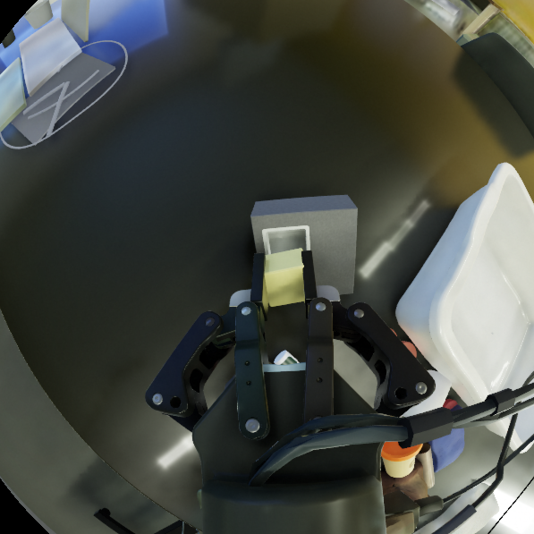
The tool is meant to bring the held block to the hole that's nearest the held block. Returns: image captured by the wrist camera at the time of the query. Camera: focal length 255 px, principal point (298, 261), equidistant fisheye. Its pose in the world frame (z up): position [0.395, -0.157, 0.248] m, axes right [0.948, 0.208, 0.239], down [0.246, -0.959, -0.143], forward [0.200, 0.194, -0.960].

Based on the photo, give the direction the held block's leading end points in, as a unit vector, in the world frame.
[0.00, 0.68, -0.74]
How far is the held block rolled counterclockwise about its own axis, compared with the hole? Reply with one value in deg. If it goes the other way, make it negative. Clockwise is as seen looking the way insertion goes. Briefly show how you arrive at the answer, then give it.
Across its leading end, its midline runs from (266, 271) to (306, 264)
Matched to the hole, that would run from (265, 269) to (306, 266)
So it's rolled about 8° counterclockwise
Answer: 8
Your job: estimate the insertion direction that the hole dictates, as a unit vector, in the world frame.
[0.00, 0.66, -0.75]
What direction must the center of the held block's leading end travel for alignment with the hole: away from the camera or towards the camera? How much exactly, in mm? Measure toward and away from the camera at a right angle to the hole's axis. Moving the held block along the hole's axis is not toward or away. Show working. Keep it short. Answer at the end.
Leading end at (286, 268), hole at (287, 247)
Gap along the axis ≈ 19.5 mm
Pushed straight in, it lands at (286, 253)
Its miss has a component of 6.2 px away from the camera
Scale that way ≈ 1.18 px/mm
Offset = 6.2 / 1.18 = 5.3 mm
Answer: 5.3 mm towards
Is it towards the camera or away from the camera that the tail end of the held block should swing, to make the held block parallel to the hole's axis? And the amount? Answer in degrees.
1° towards
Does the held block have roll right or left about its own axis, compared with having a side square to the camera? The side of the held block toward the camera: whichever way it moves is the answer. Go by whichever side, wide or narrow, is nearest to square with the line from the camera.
left
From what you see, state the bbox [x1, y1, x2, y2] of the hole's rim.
[265, 228, 307, 265]
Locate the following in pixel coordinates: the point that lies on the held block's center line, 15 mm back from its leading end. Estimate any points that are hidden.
(286, 281)
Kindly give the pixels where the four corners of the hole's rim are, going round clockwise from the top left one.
(265, 232), (305, 228), (307, 262), (270, 265)
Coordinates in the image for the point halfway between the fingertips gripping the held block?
(284, 262)
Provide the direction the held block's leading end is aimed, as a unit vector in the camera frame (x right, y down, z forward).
[-0.04, -0.54, 0.84]
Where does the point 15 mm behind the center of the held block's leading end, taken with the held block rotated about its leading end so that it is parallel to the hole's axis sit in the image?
(286, 280)
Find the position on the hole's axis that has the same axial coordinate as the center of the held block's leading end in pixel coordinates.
(287, 261)
